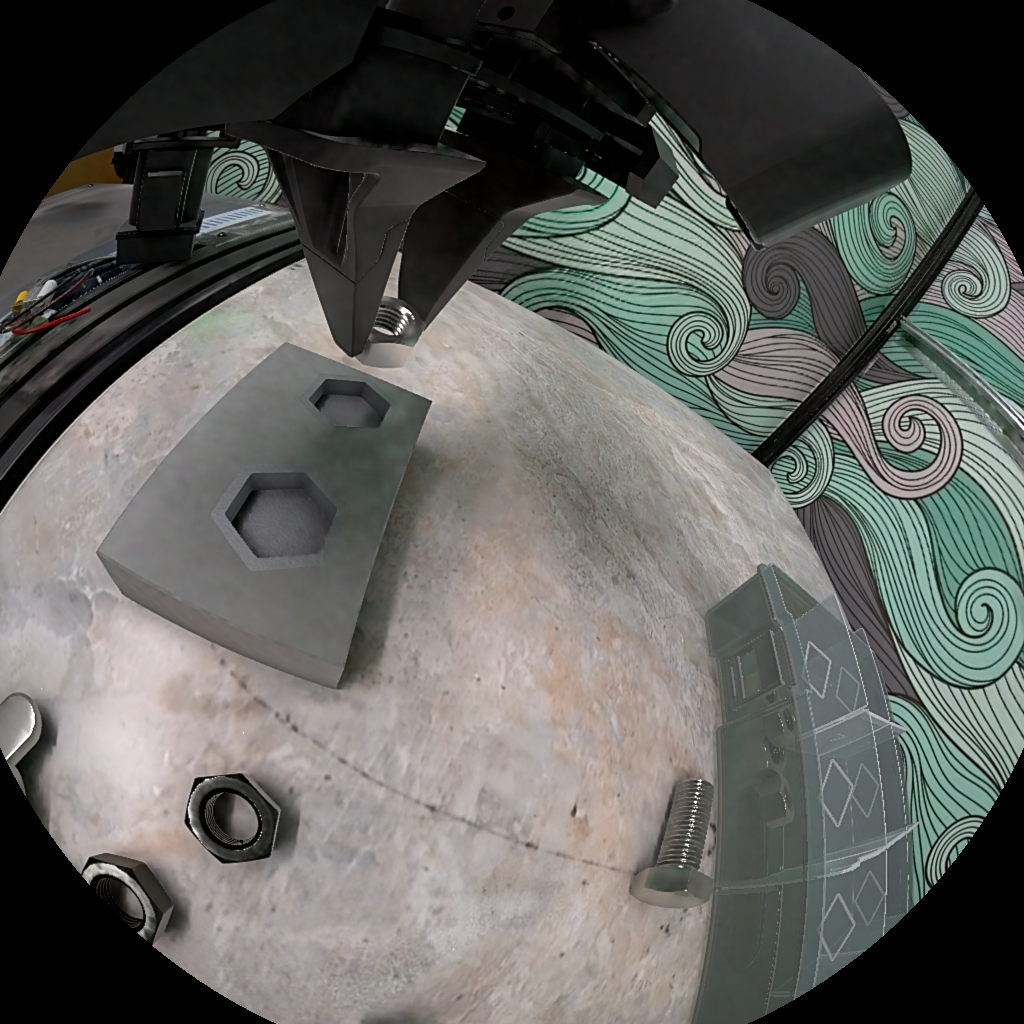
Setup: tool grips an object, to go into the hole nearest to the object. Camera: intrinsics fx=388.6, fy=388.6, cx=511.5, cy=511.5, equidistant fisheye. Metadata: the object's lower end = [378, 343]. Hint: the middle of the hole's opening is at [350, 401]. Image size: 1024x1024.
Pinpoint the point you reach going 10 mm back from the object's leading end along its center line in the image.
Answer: [387, 322]
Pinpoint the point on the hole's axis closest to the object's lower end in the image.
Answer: [367, 347]
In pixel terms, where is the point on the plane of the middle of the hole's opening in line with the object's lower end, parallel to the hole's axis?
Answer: [360, 396]
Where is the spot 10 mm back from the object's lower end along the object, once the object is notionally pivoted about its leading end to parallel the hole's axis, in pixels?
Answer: [387, 318]
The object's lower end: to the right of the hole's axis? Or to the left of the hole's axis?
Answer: Right
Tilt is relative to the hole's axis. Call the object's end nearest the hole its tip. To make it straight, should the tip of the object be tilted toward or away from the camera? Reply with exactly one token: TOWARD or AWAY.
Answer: TOWARD
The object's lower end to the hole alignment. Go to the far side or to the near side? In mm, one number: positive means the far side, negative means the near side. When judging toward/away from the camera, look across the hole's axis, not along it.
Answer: -4.7
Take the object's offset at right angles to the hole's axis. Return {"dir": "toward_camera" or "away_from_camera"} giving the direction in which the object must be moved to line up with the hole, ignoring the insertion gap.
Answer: {"dir": "toward_camera"}
